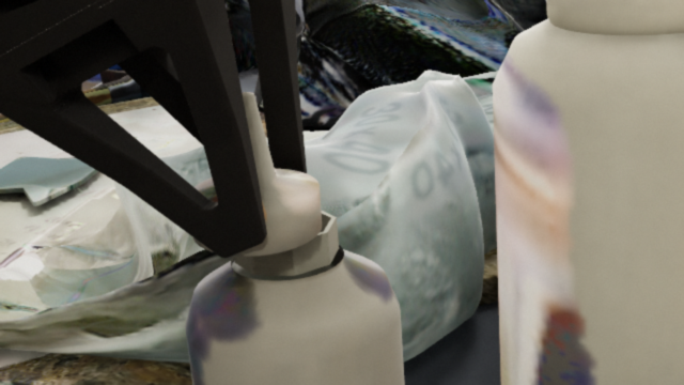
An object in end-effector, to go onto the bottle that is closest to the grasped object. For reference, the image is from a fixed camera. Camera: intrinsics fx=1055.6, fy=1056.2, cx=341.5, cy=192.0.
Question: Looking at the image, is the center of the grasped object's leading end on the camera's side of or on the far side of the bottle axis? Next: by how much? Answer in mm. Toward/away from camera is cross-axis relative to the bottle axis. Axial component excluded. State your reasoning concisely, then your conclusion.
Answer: Lower end at [257, 231], bottle at [284, 224]
Gap along the axis ≈ 2.8 mm
Pushed straight on, it lands at [259, 240]
Its miss has a component of 14.1 px towards the camera
Scale that way ≈ 1.24 px/mm
Offset = 14.1 / 1.24 = 11.4 mm
=> camera's side, 11.4 mm
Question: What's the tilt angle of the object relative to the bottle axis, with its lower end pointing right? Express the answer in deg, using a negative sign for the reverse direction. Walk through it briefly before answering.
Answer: Lower end at [257, 231]
30 mm back along its center line: [249, 132]
If it were straight, that would be at [246, 131]
The difference has a component of 2.4 px right
At about 3.61 px/mm, that's 2.4 / 3.61 = 0.7 mm
Its tail end leans asin(0.7 / 30) = 1° that way, so its lower end points left
=> -1
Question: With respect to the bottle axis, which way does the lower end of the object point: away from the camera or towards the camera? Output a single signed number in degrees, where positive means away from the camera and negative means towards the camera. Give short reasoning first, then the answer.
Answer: If it were straight, the object would be seen about 69° from end-on
It's seen about 67° from end-on
Its tail end leans 69 - 67 = 2° towards the camera, so its lower end points away from the camera
=> 2
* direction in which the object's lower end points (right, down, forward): [0.05, 0.93, 0.35]
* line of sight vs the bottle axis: 69 deg
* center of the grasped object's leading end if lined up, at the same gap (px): [283, 215]
